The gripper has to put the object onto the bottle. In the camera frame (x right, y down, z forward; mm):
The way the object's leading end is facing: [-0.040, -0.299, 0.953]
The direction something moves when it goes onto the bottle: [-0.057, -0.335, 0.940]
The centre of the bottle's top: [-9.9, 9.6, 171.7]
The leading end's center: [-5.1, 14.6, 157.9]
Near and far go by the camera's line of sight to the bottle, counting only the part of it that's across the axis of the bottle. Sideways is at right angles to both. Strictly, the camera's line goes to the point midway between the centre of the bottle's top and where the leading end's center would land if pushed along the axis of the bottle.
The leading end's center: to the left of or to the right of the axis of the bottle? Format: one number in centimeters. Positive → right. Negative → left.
0.39
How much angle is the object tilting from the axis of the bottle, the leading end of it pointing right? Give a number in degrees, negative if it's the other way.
1
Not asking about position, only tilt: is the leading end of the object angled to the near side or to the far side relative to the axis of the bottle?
far side
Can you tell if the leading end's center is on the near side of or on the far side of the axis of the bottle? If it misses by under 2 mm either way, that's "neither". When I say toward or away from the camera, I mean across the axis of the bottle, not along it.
neither
